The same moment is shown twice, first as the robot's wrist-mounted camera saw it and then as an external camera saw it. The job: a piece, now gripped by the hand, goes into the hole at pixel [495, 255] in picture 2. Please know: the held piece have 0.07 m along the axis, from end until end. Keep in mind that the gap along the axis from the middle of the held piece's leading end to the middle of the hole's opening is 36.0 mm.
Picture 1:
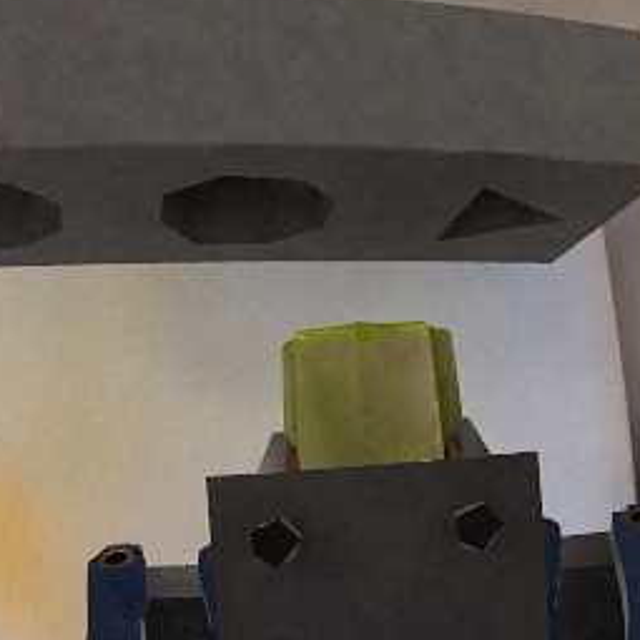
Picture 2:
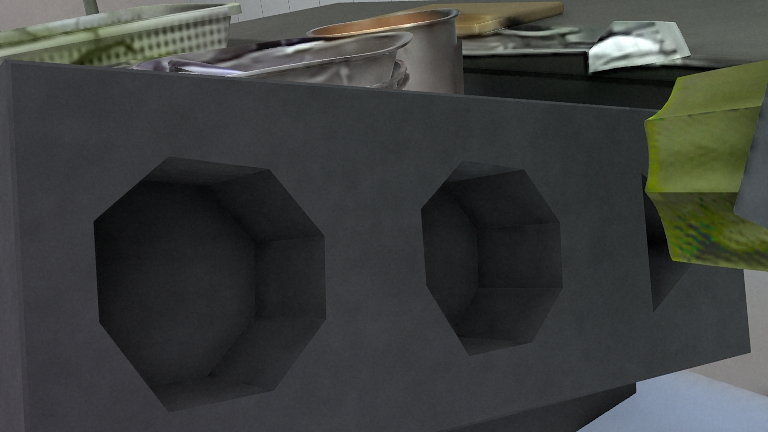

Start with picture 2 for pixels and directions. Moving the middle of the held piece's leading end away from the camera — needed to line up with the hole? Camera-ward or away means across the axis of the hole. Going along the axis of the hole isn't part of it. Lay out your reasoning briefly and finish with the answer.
Picture 2: leading end at [691, 170], hole at [495, 255]
Picture 1: leading end at [362, 335], hole at [244, 213]
Let g be the gap along the axis, d the offset away from picture 2's camera, and s the offset downward in picture 2
s ≈ -14.3 mm
In picture 2 it looks 41.1 mm out along the axis: 0.7 g + 0.72 d + 0.04 s = 41.1
In picture 1 it looks 24.8 mm across the axis (right is positive): 0.99 d - 0.12 s = 24.8
Solving: g = 35.5 mm, d = 23.3 mm
Final answer: no
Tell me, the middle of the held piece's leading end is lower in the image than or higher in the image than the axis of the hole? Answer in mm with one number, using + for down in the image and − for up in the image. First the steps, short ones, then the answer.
Leading end at [691, 170], hole at [495, 255]
Gap along the axis ≈ 36.0 mm
Pushed straight in, it lands at [558, 188]
Its miss has a component of 60.9 px up in the image
Scale that way ≈ 4.26 px/mm
Offset = 60.9 / 4.26 = 14.3 mm
Final answer: -14.3
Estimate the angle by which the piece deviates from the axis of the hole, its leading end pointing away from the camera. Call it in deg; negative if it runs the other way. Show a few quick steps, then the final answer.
If it were straight, the piece would be seen about 58° from end-on
It's seen about 59° from end-on
Its back end leans 59 - 58 = 1° away from the camera, so its leading end points towards the camera
Final answer: -1
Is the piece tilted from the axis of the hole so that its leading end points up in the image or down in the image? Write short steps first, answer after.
Leading end at [691, 170]
10 mm back along its center line: [738, 168]
If it were straight, that would be at [737, 164]
The difference has a component of 4.6 px down in the image
At about 5.08 px/mm, that's 4.6 / 5.08 = 0.9 mm
Its back end leans asin(0.9 / 10) = 5° that way, so its leading end points up in the image
Final answer: up
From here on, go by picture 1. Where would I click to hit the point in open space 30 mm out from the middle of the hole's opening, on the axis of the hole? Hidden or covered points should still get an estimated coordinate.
[251, 329]
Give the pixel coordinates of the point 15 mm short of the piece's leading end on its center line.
[367, 401]
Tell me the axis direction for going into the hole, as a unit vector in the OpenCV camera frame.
[-0.07, -0.97, 0.22]
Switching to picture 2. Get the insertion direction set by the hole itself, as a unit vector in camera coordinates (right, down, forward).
[-0.59, 0.08, 0.80]
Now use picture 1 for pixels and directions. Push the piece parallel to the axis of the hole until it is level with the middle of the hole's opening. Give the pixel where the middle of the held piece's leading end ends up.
[347, 189]
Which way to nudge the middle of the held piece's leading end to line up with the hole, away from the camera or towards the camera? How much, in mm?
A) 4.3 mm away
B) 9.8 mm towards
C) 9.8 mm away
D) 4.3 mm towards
C
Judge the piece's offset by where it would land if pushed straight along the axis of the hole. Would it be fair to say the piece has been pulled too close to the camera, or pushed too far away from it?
pulled
